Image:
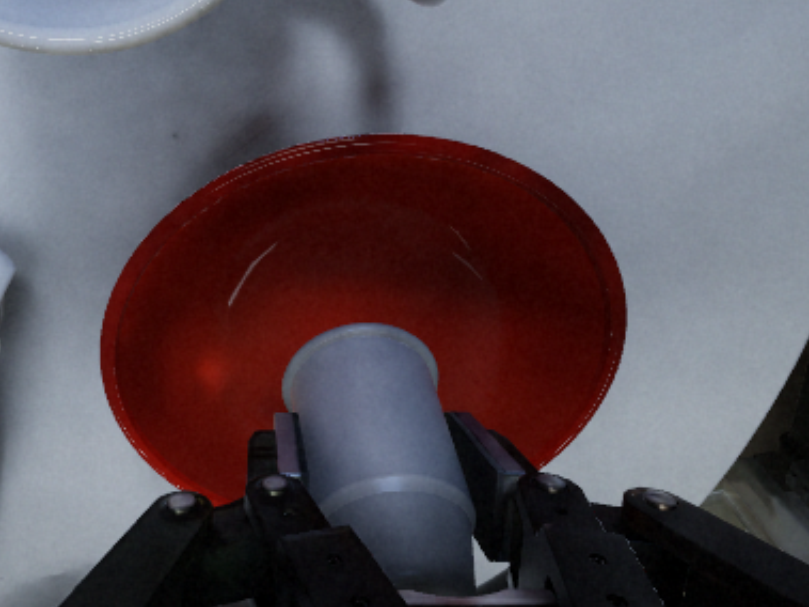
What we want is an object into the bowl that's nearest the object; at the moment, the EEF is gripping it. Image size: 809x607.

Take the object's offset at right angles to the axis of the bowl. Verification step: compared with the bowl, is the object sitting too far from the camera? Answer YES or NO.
NO
